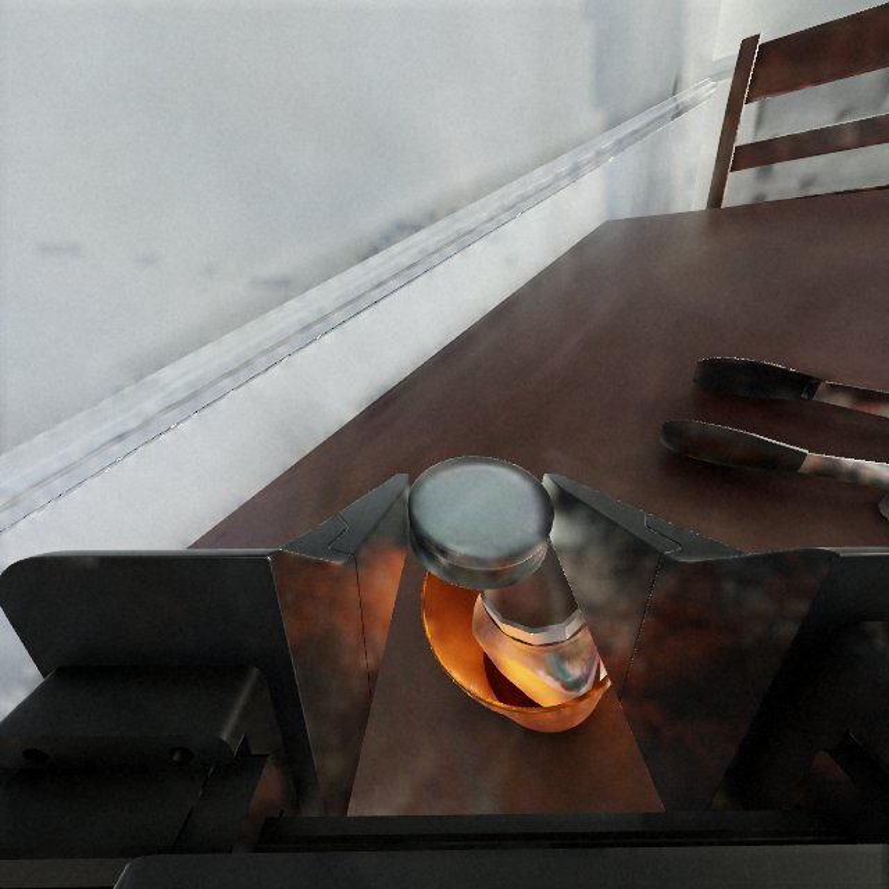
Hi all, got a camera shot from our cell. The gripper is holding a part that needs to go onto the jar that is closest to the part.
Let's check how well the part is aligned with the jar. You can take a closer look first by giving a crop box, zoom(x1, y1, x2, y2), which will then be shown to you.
zoom(320, 370, 640, 690)
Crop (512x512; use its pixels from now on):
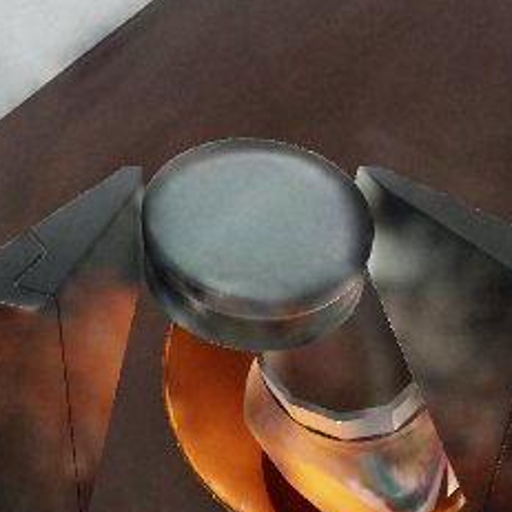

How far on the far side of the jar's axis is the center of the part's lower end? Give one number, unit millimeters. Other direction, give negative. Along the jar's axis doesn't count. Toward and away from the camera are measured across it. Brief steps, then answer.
Lower end at (251, 253), jar at (339, 325)
Gap along the axis ≈ 17.9 mm
Pushed straight on, it lands at (269, 301)
Its miss has a component of 41.7 px farther from the camera
Scale that way ≈ 4.56 px/mm
Offset = 41.7 / 4.56 = 9.1 mm
=> 9.1

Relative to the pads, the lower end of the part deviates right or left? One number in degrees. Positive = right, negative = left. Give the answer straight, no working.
-1

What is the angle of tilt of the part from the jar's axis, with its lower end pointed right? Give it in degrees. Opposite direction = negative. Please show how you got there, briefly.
Lower end at (251, 253)
10 mm back along its center line: (255, 215)
If it were straight, that would be at (239, 222)
The difference has a component of 16.4 px right
At about 5.51 px/mm, that's 16.4 / 5.51 = 3.0 mm
Its top leans asin(3.0 / 10) = 17° that way, so its lower end points left
=> -17

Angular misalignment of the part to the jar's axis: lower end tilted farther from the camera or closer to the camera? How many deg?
Closer, 6°
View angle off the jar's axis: 27°
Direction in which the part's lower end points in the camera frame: [-0.01, 0.83, 0.56]
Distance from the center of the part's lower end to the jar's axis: 15.4 mm
